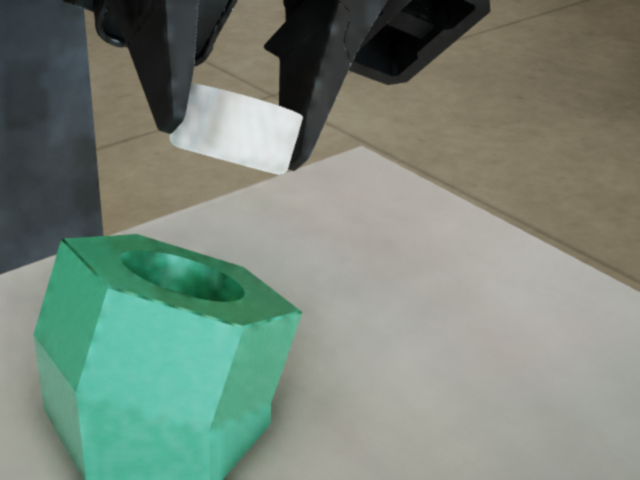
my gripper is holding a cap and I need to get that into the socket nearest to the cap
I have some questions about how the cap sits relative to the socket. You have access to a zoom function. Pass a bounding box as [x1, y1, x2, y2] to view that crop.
[30, 90, 310, 370]
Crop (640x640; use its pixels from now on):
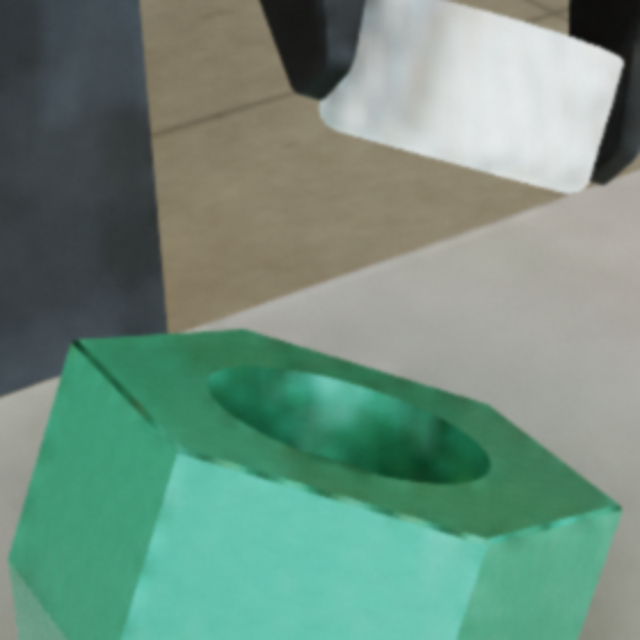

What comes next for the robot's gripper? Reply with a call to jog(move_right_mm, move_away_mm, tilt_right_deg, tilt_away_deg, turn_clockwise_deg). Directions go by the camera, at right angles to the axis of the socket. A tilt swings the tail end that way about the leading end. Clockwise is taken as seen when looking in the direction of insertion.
jog(-2.0, -8.4, 3, -8, 0)

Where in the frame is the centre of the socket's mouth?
[353, 423]

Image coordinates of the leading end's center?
[452, 162]

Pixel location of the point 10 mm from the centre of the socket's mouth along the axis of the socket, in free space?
[375, 354]

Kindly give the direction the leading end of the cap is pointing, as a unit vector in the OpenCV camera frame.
[-0.26, 0.96, 0.05]

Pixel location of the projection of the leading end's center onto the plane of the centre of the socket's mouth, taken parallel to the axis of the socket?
[372, 412]
